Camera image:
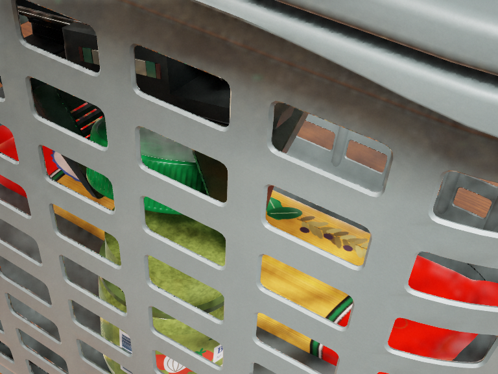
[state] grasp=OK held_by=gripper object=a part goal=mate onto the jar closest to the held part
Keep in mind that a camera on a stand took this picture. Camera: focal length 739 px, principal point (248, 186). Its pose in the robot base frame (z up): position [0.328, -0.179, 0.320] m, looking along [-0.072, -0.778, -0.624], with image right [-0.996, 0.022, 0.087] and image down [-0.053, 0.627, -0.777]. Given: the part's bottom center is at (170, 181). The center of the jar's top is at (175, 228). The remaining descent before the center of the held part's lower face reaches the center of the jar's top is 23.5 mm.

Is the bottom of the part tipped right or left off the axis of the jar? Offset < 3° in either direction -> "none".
Left
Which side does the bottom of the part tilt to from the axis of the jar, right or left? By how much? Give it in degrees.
Left, 5°
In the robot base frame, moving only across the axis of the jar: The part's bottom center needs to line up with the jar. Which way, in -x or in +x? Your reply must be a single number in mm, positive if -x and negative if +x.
3.1
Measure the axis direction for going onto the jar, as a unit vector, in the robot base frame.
[0.00, 0.00, -1.00]
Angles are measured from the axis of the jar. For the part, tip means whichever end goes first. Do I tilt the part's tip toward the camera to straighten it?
No.
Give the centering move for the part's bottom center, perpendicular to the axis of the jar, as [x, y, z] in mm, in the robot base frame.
[-3.1, 2.4, 0.0]
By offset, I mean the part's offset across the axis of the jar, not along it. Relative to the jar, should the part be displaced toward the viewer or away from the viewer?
Toward the viewer
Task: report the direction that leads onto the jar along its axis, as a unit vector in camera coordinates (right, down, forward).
[-0.09, 0.78, 0.62]
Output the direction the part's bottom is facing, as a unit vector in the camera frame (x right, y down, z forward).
[-0.15, 0.93, 0.35]
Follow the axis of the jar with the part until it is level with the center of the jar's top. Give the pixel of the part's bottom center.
(168, 224)
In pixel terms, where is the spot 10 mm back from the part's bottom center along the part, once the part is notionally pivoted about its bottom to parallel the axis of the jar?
(170, 161)
